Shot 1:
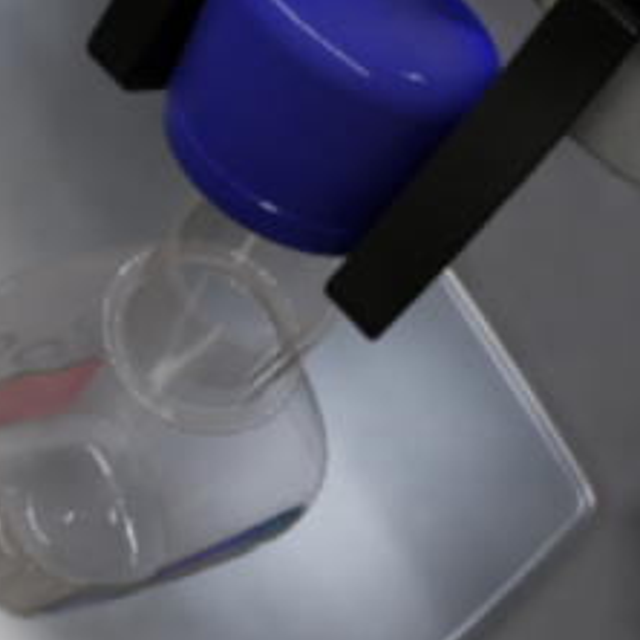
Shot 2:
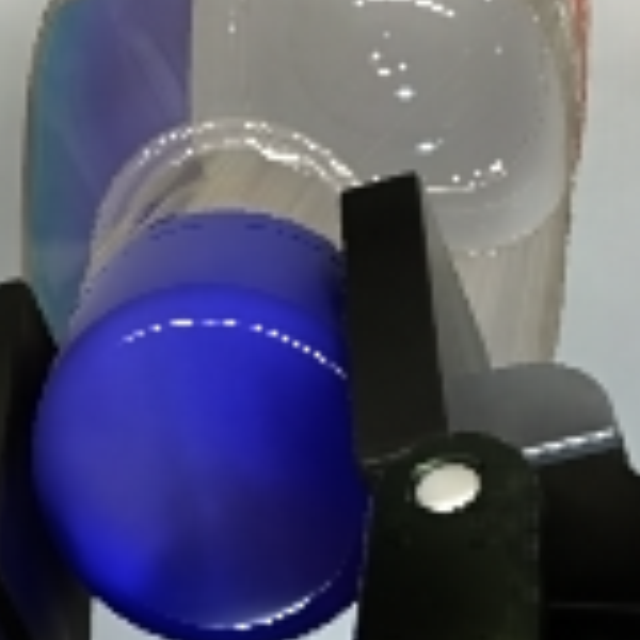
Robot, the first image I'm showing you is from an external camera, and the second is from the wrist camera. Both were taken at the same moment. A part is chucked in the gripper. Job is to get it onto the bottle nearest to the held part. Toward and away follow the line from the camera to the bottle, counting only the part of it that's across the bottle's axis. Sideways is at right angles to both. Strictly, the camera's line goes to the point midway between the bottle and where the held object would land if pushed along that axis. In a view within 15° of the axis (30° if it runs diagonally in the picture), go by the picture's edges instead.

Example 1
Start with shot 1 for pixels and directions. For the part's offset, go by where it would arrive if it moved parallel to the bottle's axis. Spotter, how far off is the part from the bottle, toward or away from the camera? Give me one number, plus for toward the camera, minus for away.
-3.3 mm
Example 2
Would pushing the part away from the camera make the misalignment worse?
Yes
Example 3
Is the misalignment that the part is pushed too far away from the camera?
Yes
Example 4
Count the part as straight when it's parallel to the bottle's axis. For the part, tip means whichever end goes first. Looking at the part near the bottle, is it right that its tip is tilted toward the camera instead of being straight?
Yes
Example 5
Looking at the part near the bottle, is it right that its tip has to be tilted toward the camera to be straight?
No
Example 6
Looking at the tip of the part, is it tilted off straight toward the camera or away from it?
Toward
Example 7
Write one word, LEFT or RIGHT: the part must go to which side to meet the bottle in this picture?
RIGHT
